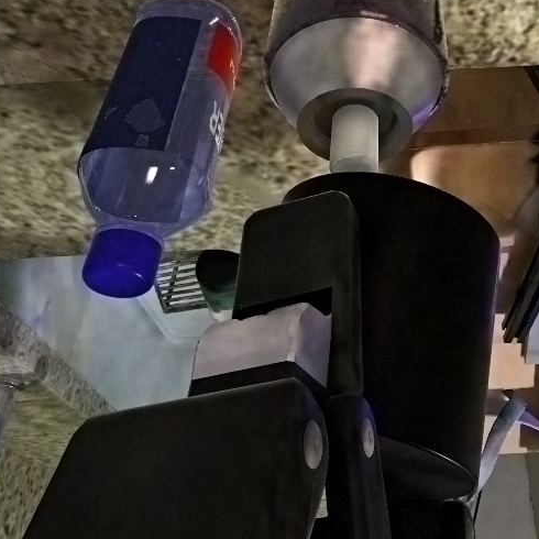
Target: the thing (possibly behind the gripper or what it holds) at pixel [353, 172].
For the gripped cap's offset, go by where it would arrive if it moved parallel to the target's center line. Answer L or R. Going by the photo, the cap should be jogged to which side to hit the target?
L

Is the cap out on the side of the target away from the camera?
Yes

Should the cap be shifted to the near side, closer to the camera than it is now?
Yes

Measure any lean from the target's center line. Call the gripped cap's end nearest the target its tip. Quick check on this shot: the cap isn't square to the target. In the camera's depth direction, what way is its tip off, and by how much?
Toward the camera, 3°

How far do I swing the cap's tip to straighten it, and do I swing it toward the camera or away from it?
3°, away from the camera

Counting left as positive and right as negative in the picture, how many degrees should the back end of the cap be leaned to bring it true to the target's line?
-12°

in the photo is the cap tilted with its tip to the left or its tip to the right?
right

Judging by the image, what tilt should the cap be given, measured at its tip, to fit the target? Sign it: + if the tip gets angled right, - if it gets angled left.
-12°
